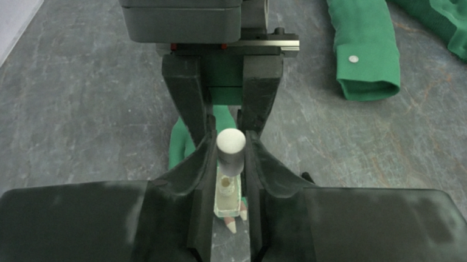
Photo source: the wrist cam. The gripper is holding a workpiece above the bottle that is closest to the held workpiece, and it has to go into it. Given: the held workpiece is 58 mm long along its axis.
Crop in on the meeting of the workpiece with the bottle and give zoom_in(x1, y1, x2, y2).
zoom_in(180, 110, 280, 210)
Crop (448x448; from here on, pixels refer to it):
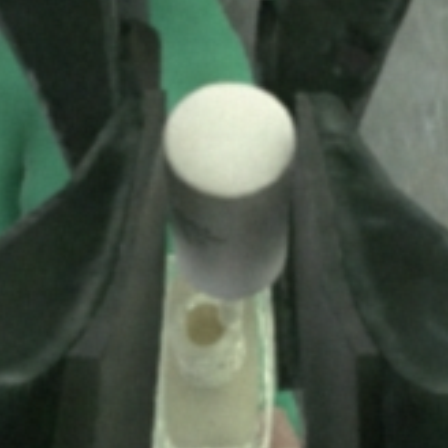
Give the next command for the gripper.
Tilt the workpiece's rear end 3 degrees to the near side, pivoting on its leading end. Shift the workpiece 4 mm left. Then push it straight in.
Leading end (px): (231, 320)
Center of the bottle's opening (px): (205, 324)
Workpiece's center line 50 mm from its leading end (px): (229, 168)
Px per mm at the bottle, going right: 6.3
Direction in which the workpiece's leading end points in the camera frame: [0.00, 0.53, 0.85]
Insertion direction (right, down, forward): [0.01, 0.49, 0.87]
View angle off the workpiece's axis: 21 degrees
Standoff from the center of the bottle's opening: 2 mm
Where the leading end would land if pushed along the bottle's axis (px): (231, 324)
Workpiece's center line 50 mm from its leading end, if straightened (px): (222, 187)
